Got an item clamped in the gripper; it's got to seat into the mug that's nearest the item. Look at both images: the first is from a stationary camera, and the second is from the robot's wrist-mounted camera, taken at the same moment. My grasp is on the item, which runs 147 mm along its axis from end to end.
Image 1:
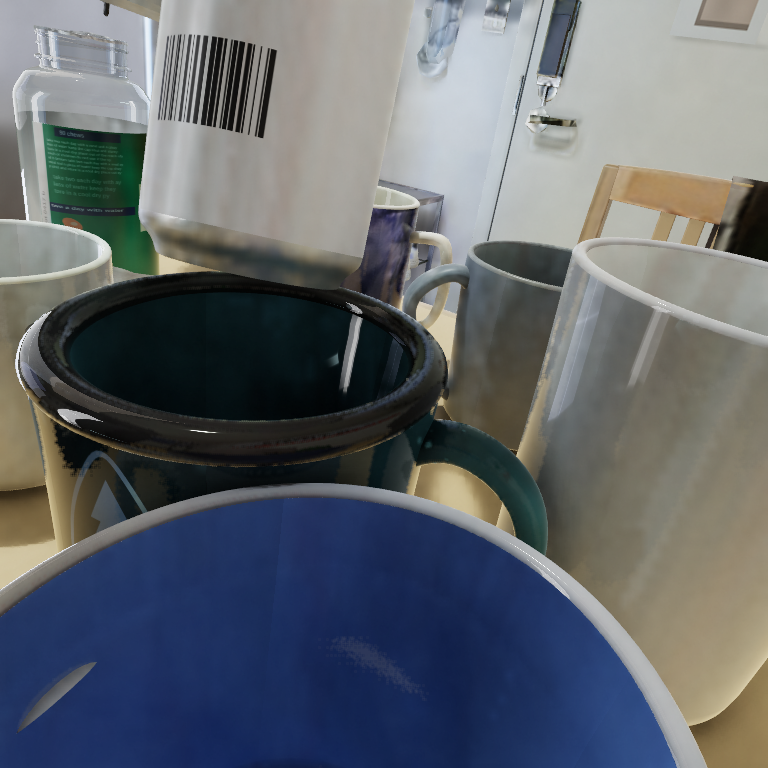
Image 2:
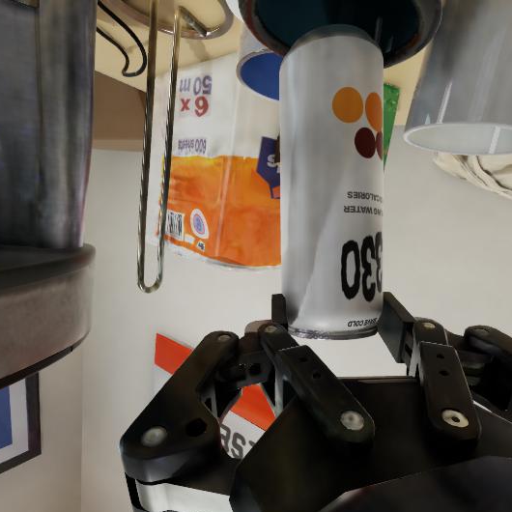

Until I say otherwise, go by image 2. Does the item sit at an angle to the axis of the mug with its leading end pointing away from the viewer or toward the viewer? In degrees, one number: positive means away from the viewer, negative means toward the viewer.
+11

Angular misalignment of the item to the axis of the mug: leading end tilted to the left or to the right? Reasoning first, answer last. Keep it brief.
Leading end at (329, 56)
50 mm back along its center line: (331, 151)
If it were straight, that would be at (313, 155)
The difference has a component of 16.7 px to the right
At about 1.81 px/mm, that's 16.7 / 1.81 = 9.2 mm
Its back end leans asin(9.2 / 50) = 11° that way, so its leading end points to the left
Answer: Left

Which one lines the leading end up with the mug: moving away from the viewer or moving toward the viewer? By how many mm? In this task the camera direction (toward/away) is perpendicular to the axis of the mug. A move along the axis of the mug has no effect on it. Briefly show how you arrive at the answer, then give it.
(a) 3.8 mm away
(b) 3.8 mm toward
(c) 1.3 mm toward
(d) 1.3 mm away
Image 2: leading end at (329, 56), mug at (333, 29)
Image 1: leading end at (250, 270), mug at (250, 330)
Let g be the gap along the axis, d the offset away from image 2's camera, and s the offset to the right in image 2
s ≈ 0.6 mm
In image 2 it looks 11.5 mm out along the axis: 0.9 g + 0.45 d = 11.5
In image 1 it looks 15.0 mm out along the axis: 0.92 g - 0.38 d + 0.13 s = 15.0
Solving: g = 14.7 mm, d = -3.8 mm
Answer: a
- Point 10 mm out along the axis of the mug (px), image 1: (252, 293)
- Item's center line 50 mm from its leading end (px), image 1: (286, 57)
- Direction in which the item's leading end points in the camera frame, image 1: [-0.21, 0.95, 0.21]
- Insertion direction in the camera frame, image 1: [-0.15, 0.88, 0.46]
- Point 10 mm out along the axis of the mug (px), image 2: (329, 50)
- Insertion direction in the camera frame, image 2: [0.15, -0.96, -0.22]
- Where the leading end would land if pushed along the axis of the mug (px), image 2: (335, 25)
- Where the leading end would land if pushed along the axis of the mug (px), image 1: (247, 324)
